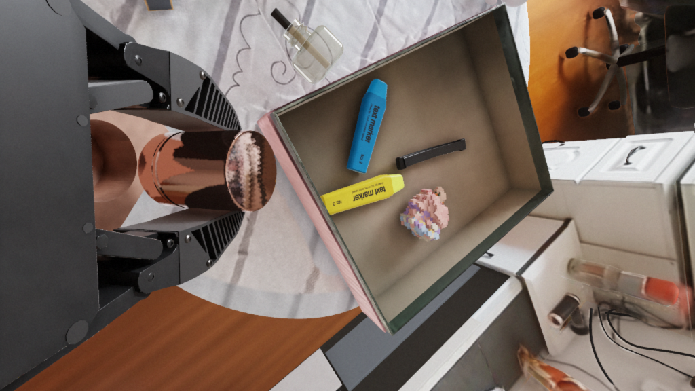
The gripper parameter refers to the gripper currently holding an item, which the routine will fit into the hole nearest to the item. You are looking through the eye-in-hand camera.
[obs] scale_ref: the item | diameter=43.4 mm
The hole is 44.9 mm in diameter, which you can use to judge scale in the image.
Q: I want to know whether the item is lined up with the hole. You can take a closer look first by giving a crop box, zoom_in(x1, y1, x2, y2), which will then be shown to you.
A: zoom_in(50, 40, 360, 350)
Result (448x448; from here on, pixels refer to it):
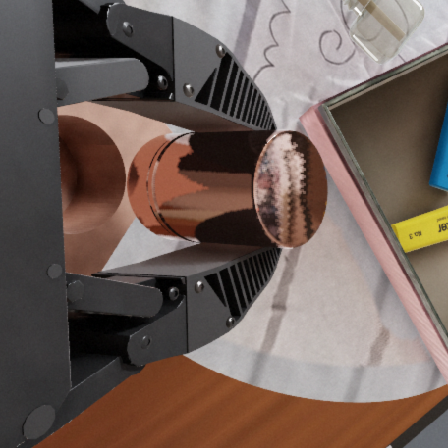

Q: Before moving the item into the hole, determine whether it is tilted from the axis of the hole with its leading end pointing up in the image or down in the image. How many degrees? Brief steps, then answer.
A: Leading end at [178, 187]
50 mm back along its center line: [280, 189]
If it were straight, that would be at [294, 192]
The difference has a component of 2.5 px up in the image
At about 2.64 px/mm, that's 2.5 / 2.64 = 0.9 mm
Its back end leans asin(0.9 / 50) = 1° that way, so its leading end points down in the image
Answer: down, 1°

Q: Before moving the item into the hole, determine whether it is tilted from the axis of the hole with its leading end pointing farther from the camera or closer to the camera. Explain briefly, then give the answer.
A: Leading end at [178, 187]
50 mm back along its center line: [280, 189]
If it were straight, that would be at [294, 192]
The difference has a component of 12.0 px closer to the camera
At about 1.25 px/mm, that's 12.0 / 1.25 = 9.6 mm
Its back end leans asin(9.6 / 50) = 11° that way, so its leading end points farther from the camera
Answer: farther

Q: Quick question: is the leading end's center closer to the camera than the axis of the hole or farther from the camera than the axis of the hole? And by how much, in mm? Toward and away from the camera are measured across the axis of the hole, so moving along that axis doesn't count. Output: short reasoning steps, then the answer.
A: Leading end at [178, 187], hole at [75, 175]
Gap along the axis ≈ 32.0 mm
Pushed straight in, it lands at [108, 184]
Its miss has a component of 32.7 px farther from the camera
Scale that way ≈ 2.35 px/mm
Offset = 32.7 / 2.35 = 13.9 mm
Answer: farther, 13.9 mm
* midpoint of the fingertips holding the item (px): [254, 189]
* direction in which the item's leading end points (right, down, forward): [-0.95, -0.04, 0.32]
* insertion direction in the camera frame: [-0.99, -0.05, 0.13]
